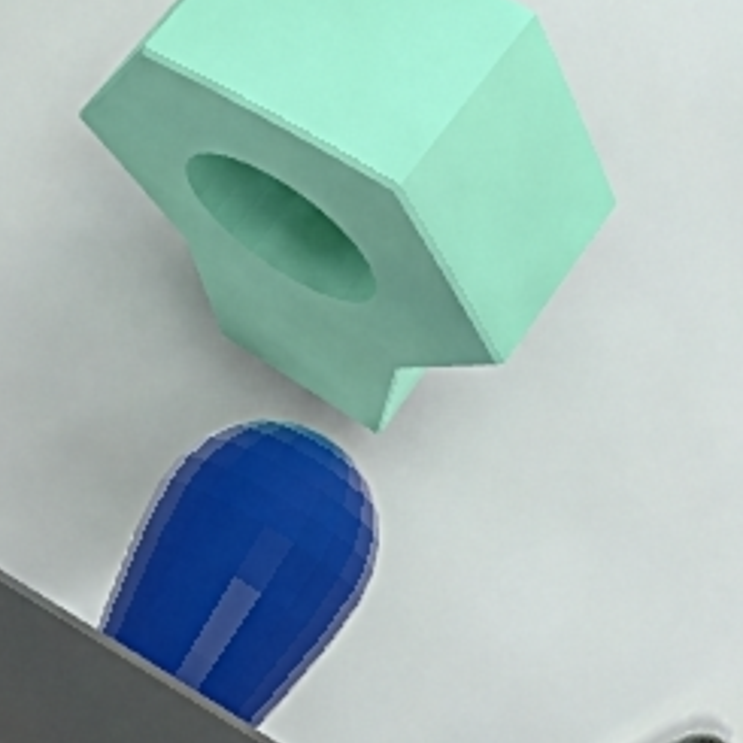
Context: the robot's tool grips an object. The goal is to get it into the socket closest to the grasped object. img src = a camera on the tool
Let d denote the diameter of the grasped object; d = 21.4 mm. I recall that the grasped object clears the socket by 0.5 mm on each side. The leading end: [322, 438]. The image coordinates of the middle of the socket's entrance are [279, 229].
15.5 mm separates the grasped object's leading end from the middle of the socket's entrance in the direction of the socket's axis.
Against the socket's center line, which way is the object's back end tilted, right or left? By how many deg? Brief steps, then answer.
Leading end at [322, 438]
20 mm back along its center line: [211, 622]
If it were straight, that would be at [196, 612]
The difference has a component of 17.4 px right
At about 10.93 px/mm, that's 17.4 / 10.93 = 1.6 mm
Its back end leans asin(1.6 / 20) = 5° that way, so its leading end points left
Answer: Right, 5 degrees

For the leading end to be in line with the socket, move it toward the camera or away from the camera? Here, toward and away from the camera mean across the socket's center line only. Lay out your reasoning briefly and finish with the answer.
Leading end at [322, 438], socket at [279, 229]
Gap along the axis ≈ 15.5 mm
Pushed straight in, it lands at [414, 312]
Its miss has a component of 12.6 px toward the camera
Scale that way ≈ 3.44 px/mm
Offset = 12.6 / 3.44 = 3.7 mm
Answer: Away

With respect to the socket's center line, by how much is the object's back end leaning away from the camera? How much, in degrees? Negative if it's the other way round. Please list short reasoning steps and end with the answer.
If it were straight, the object would be seen about 77° from end-on
It's seen about 77° from end-on
Its back end leans 77 - 77 = 0°
Answer: 0

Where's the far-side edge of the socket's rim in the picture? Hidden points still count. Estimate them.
[263, 261]

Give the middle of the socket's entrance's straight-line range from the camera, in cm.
12.5 cm
